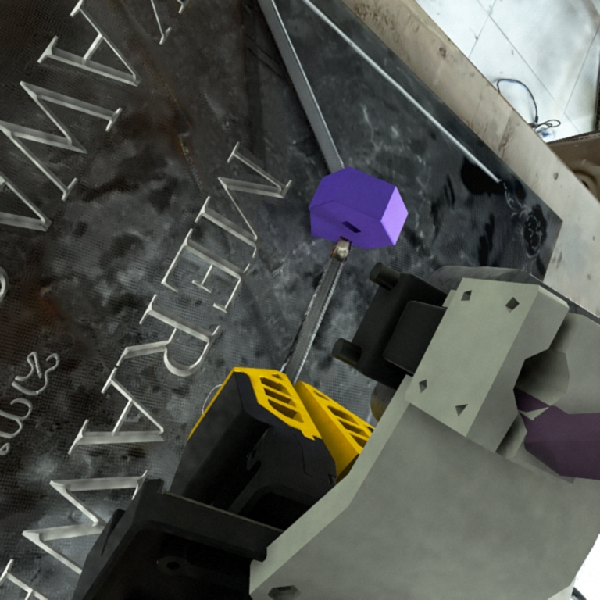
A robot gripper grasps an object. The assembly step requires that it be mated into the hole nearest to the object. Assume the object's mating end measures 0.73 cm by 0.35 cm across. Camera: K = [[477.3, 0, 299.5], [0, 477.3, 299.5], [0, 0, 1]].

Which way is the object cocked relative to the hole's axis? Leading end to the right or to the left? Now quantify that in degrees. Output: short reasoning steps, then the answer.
Leading end at (346, 238)
50 mm back along its center line: (302, 343)
If it were straight, that would be at (301, 342)
The difference has a component of 1.7 px to the right
At about 2.39 px/mm, that's 1.7 / 2.39 = 0.7 mm
Its rear end leans asin(0.7 / 50) = 1° that way, so its leading end points to the left
Final answer: 1° left
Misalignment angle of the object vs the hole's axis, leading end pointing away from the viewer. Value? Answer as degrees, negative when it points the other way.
-1
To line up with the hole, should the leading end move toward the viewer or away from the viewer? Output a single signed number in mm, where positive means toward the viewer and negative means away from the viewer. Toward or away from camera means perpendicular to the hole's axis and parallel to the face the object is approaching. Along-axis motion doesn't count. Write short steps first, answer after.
Leading end at (346, 238), hole at (351, 227)
Gap along the axis ≈ 4.6 mm
Pushed straight in, it lands at (350, 229)
Its miss has a component of 2.7 px away from the viewer
Scale that way ≈ 0.89 px/mm
Offset = 2.7 / 0.89 = 3.0 mm
Final answer: 3.0
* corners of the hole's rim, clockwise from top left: (340, 222), (346, 220), (361, 231), (355, 233)
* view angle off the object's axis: 69°
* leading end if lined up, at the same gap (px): (346, 236)
